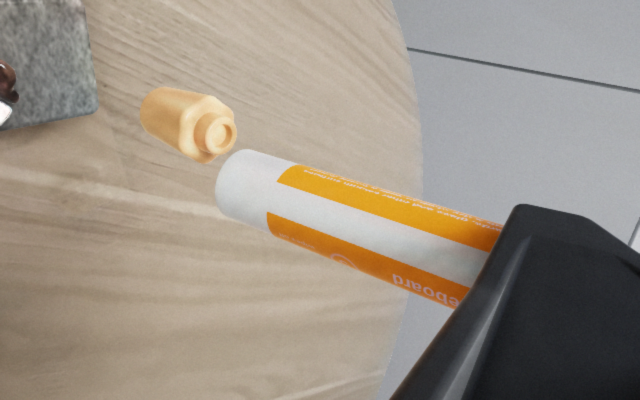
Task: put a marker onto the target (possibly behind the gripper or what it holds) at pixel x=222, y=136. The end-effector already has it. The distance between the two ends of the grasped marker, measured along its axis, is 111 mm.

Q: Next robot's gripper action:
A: Swing the marker's back end 4 degrees toward the bottom of the picture and 4 degrees to the near side, pivoting on its leading end. Shift the marker 9 mm toward the top of the picture and 4 mm to the far side. Then slide it straight on.
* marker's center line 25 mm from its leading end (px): [322, 212]
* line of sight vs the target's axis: 42 degrees
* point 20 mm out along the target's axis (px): [273, 157]
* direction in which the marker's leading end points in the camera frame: [-0.81, -0.27, 0.52]
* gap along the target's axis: 17 mm
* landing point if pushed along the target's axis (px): [198, 163]
